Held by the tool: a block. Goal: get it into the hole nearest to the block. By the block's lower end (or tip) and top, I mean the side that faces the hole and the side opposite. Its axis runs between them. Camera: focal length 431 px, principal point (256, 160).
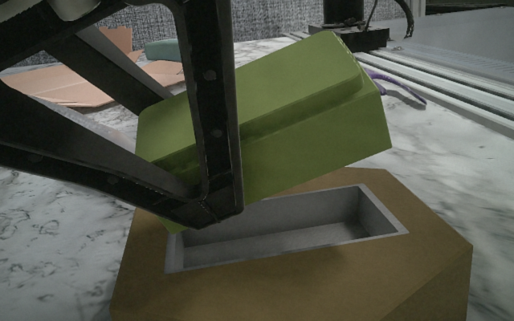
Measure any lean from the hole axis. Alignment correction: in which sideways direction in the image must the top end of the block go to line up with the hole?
Right
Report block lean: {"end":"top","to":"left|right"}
{"end":"top","to":"left"}
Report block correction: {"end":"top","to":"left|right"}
{"end":"top","to":"right"}
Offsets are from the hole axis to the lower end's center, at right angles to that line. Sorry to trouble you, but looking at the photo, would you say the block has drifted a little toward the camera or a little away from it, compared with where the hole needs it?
toward
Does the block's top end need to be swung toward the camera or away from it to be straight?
The top end needs to be swung away from the camera.
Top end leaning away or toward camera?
toward
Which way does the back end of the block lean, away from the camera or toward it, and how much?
Toward the camera, 20.4 degrees.
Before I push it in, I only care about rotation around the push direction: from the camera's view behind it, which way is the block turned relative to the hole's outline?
Clockwise
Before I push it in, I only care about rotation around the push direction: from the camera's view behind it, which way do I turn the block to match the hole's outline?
Counterclockwise
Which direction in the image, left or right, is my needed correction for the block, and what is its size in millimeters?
Right, 1.1 mm
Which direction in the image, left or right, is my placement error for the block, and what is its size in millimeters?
Left, 1.1 mm
